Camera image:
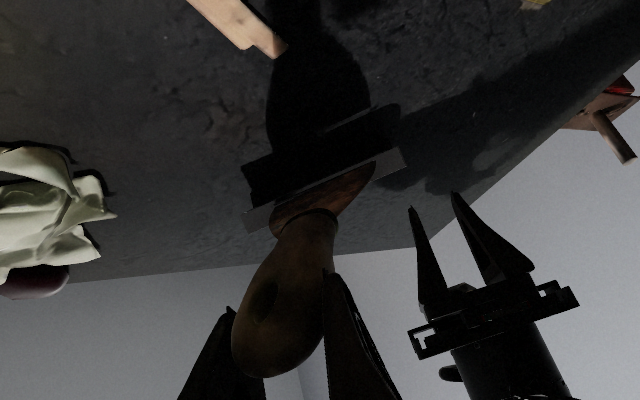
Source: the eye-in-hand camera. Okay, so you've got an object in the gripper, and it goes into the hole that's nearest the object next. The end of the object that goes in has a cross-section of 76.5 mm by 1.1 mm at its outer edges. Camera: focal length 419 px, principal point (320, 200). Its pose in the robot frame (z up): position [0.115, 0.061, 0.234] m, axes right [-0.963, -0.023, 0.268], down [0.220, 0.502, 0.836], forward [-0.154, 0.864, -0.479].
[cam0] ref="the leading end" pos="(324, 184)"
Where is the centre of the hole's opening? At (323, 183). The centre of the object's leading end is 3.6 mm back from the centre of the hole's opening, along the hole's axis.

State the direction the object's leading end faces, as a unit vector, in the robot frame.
[-0.27, 0.70, -0.66]
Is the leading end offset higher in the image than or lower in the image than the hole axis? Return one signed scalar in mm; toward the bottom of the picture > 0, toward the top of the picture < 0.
+0.4
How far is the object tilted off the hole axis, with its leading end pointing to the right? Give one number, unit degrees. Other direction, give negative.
0
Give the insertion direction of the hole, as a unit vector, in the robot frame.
[-0.25, 0.80, -0.54]
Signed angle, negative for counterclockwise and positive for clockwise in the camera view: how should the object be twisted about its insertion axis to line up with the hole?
2°
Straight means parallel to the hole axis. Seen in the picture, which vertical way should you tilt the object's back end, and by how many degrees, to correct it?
Up, 9°
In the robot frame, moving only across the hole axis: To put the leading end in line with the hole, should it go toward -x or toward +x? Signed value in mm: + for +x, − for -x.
+0.4
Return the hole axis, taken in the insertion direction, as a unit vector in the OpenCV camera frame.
[0.07, -0.10, 0.99]
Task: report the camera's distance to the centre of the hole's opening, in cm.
29.0 cm
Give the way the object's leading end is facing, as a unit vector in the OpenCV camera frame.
[0.07, -0.26, 0.96]
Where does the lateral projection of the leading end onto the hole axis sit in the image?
(323, 183)
